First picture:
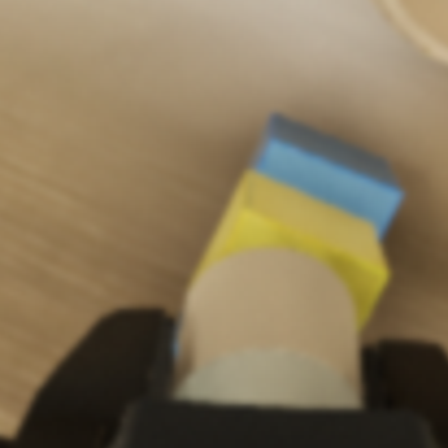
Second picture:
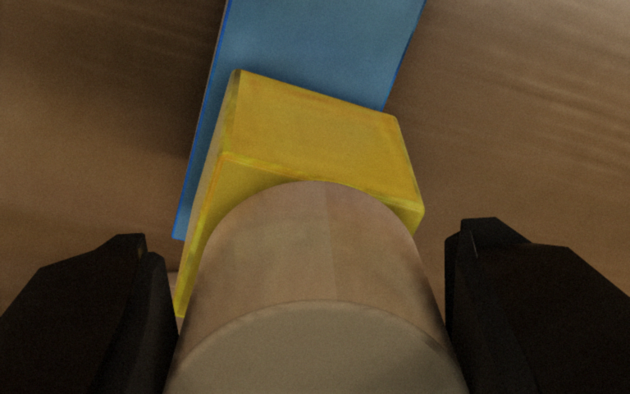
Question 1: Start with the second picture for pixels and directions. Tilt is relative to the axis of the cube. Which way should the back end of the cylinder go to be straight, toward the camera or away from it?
Away from the camera, by 11°.
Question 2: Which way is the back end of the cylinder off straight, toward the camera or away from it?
Toward the camera, by 11°.
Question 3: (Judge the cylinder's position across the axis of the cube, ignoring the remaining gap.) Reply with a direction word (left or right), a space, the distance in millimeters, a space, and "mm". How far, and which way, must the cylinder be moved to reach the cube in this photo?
left 2 mm
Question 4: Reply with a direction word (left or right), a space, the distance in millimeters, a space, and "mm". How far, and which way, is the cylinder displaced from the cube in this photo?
right 2 mm
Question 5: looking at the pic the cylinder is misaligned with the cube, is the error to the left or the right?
to the right
